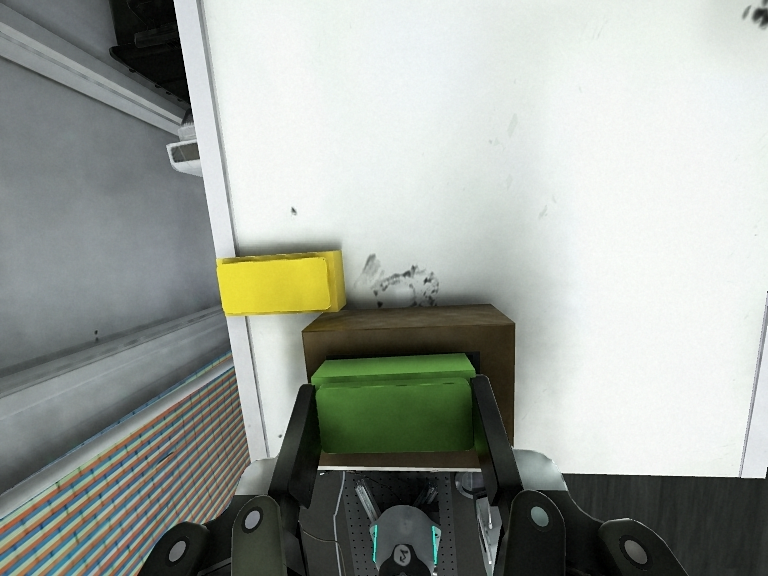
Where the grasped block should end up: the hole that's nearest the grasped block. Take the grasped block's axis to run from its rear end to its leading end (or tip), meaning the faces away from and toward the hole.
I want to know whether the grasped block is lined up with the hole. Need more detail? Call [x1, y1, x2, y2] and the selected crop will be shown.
[260, 240, 540, 520]
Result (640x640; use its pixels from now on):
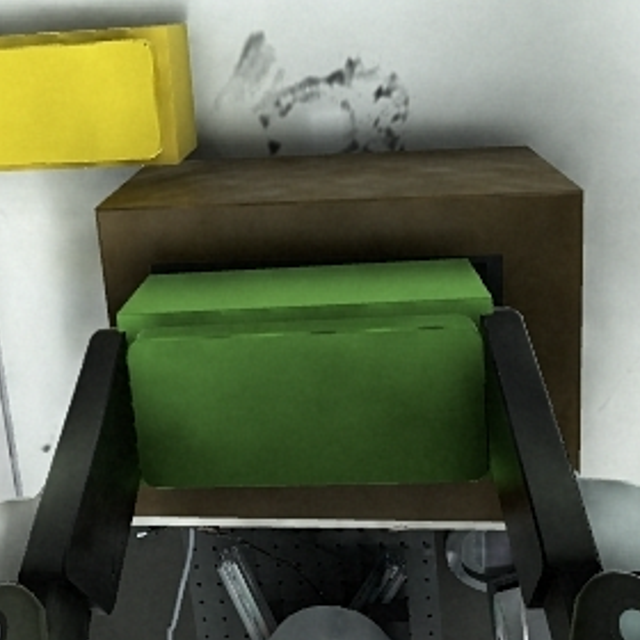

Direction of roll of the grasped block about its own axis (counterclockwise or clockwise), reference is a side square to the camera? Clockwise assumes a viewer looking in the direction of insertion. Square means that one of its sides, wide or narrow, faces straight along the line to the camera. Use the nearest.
counterclockwise

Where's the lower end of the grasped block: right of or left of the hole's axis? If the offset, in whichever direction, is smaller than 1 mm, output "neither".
left

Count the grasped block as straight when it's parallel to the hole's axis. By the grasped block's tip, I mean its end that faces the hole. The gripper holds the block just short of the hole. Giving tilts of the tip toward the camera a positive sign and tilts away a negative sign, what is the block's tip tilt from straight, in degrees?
-5°

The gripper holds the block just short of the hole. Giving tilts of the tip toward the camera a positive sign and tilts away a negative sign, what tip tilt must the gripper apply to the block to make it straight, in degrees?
+5°

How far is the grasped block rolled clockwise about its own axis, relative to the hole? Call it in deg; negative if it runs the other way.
-1
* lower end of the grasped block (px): x=310, y=343
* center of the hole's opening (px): x=326, y=340
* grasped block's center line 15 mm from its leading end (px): x=307, y=382
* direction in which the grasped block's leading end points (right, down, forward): [0.08, -0.09, 0.99]
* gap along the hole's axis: 2.4 mm
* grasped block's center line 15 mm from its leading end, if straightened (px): x=307, y=388
